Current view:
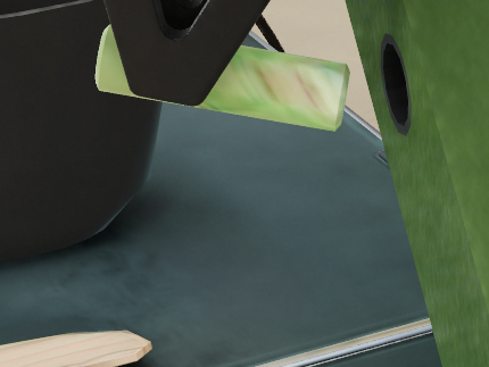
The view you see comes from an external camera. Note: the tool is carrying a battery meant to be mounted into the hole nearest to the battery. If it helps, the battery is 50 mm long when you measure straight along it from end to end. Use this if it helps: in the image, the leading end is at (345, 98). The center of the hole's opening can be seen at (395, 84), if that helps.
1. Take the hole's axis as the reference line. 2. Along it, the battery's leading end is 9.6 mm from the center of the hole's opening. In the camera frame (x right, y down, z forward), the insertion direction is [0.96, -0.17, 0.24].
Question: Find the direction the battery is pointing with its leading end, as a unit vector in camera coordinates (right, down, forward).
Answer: [0.99, 0.17, 0.00]

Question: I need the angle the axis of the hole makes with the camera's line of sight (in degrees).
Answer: 76°

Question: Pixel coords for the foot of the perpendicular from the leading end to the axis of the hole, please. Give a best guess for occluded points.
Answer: (349, 92)

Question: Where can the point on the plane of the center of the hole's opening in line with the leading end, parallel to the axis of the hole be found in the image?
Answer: (391, 90)

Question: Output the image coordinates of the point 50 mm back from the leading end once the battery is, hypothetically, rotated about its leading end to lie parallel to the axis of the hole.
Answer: (101, 141)

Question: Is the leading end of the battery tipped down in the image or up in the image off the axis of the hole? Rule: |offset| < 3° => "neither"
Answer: down

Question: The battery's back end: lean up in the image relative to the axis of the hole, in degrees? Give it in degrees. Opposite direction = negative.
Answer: +20

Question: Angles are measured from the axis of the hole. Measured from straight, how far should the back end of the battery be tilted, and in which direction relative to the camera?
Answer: 14°, toward the camera

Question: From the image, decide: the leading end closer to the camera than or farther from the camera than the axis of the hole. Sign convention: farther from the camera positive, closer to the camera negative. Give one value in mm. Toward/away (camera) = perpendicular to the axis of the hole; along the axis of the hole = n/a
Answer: +4.5

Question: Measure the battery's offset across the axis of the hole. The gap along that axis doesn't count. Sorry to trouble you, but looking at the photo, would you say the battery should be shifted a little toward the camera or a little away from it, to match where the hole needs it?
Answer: toward

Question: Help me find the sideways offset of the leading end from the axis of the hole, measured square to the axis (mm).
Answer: 4.6 mm
